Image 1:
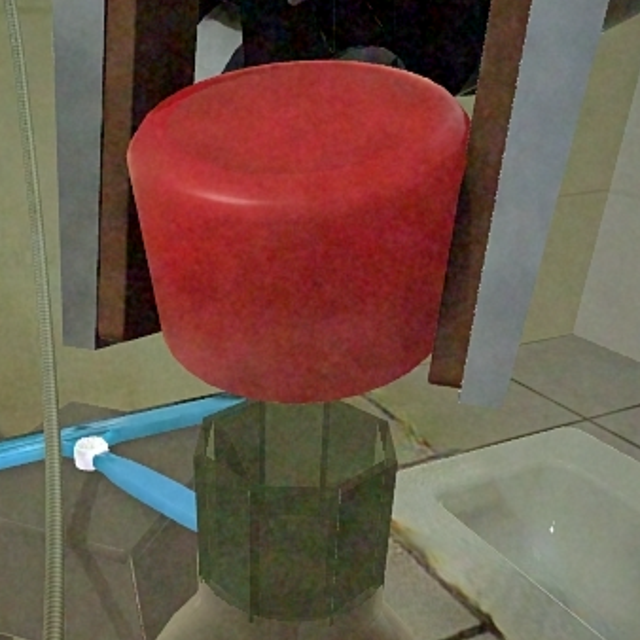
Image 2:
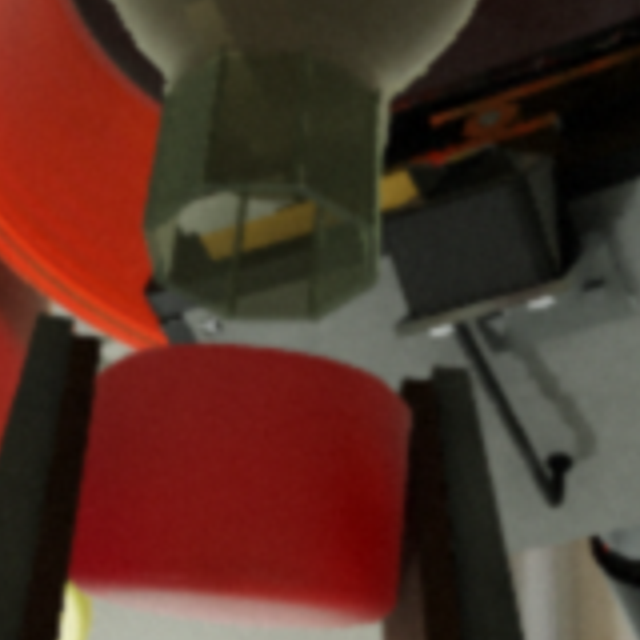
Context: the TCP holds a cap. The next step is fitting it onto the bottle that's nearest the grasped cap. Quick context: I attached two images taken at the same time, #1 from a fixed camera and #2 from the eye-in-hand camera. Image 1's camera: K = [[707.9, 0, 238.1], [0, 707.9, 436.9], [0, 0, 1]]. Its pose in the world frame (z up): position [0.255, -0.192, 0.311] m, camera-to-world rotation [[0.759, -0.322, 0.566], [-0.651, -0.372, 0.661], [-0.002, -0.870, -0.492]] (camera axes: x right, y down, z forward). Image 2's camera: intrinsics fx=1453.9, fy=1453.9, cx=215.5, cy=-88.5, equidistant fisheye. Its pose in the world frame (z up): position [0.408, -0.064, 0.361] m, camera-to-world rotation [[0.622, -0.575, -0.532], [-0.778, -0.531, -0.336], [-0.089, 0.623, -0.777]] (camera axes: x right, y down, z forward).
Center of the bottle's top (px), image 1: (294, 437)
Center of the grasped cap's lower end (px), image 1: (301, 319)
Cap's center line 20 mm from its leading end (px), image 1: (297, 145)
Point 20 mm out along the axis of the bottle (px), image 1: (301, 280)
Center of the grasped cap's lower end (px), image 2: (253, 385)
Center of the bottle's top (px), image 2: (261, 257)
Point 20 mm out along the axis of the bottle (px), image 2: (246, 418)
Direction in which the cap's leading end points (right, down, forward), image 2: [0.11, -0.83, 0.55]
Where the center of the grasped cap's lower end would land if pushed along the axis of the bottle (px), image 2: (263, 261)
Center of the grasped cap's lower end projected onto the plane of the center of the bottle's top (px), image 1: (296, 440)
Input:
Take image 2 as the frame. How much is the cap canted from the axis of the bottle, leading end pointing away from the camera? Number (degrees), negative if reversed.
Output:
-18
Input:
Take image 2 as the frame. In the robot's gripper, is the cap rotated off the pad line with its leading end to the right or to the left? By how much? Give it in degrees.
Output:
0 degrees
